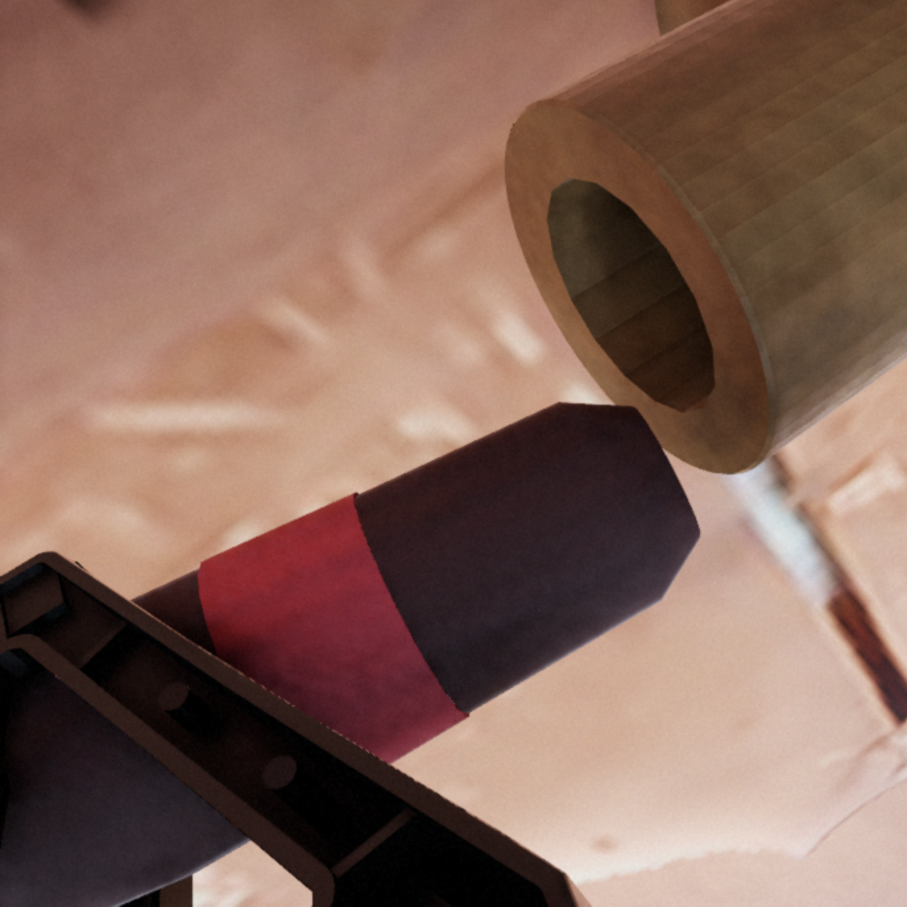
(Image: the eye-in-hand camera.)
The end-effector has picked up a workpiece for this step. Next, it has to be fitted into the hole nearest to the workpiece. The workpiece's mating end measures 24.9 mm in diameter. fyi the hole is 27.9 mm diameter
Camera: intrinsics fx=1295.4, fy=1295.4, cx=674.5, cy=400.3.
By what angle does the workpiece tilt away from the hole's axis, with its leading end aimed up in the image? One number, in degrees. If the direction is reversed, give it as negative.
-6.2

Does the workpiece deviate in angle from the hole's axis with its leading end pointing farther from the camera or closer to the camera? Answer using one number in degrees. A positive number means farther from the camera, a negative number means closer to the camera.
-16.0

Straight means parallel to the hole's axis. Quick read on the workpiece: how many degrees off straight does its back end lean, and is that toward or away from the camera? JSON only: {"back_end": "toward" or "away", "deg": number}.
{"back_end": "away", "deg": 16.0}
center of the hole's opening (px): (627, 298)
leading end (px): (665, 471)
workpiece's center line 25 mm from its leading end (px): (456, 580)
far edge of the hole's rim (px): (589, 332)
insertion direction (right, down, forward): [0.76, -0.51, 0.40]
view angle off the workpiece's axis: 84.2 degrees
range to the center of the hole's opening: 13.9 cm
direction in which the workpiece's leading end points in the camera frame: [0.88, -0.45, 0.13]
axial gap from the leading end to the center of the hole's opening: 6 mm
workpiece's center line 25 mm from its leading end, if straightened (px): (475, 604)
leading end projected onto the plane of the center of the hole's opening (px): (705, 443)
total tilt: 17.1 degrees
